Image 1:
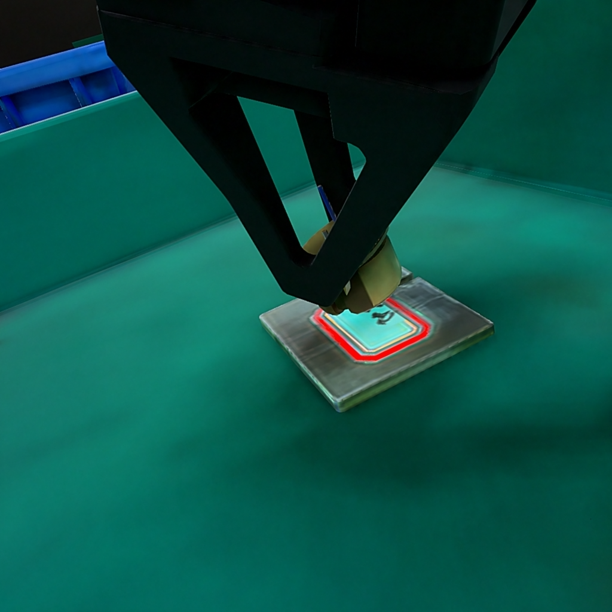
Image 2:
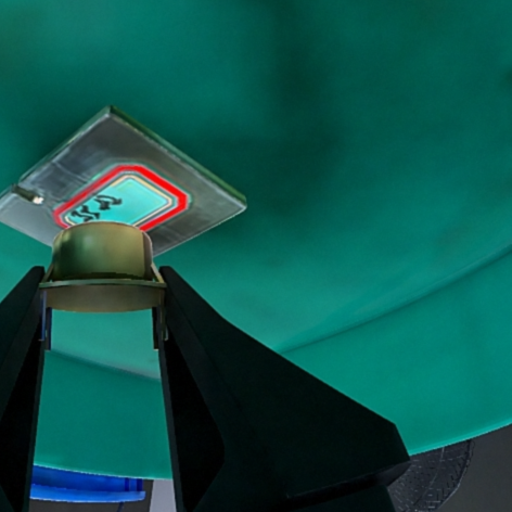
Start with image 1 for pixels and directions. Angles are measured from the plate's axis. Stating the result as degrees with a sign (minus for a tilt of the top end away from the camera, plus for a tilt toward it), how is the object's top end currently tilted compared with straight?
+2°

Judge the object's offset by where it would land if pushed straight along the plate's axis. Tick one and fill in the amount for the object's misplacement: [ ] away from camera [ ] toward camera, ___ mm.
Away from camera, 1.0 mm

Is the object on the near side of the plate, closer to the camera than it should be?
No

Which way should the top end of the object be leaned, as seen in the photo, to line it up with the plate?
Right
